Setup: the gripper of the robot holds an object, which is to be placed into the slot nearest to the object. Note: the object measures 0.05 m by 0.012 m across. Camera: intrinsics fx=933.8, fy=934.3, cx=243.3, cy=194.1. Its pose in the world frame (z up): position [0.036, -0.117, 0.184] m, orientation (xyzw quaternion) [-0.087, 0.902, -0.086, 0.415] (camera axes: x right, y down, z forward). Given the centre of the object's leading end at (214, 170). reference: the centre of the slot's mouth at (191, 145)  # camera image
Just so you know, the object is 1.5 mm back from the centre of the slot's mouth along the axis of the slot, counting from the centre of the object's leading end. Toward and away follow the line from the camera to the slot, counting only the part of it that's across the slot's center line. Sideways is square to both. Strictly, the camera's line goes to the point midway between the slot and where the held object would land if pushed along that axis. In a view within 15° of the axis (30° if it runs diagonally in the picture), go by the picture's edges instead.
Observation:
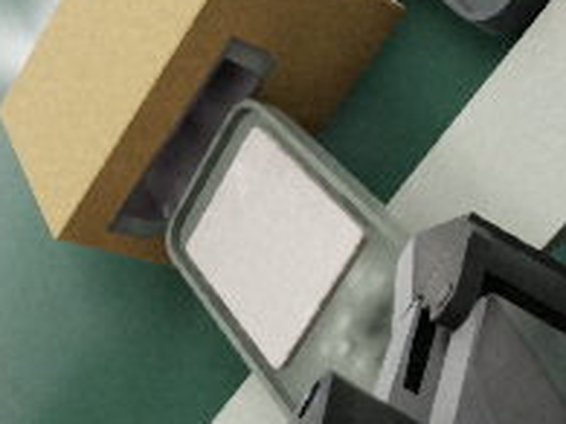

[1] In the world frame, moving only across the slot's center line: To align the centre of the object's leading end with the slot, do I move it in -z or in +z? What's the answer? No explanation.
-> +z
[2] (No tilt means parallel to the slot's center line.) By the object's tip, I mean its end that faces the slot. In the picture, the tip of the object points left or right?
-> left
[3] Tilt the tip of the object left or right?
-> Right
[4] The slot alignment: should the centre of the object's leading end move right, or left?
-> Left
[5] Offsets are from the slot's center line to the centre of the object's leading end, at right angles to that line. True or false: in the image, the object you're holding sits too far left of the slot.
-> False
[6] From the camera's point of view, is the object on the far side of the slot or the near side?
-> The far side
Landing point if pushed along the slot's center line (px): (212, 167)
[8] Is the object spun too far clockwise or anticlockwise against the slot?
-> anticlockwise
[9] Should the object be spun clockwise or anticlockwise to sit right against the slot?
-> clockwise
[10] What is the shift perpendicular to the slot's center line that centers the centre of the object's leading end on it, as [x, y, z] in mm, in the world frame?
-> [-2.3, -3.5, 10.2]
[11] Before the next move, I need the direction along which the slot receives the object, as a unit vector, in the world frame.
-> [0.84, -0.54, 0.00]
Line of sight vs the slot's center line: 42°
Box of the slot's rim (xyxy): [127, 57, 256, 220]
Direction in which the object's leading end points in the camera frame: [-0.48, -0.53, 0.70]
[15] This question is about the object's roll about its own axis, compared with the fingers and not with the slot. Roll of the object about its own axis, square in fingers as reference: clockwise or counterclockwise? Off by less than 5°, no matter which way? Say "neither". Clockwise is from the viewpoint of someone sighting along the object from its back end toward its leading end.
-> neither
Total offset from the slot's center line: 11 mm
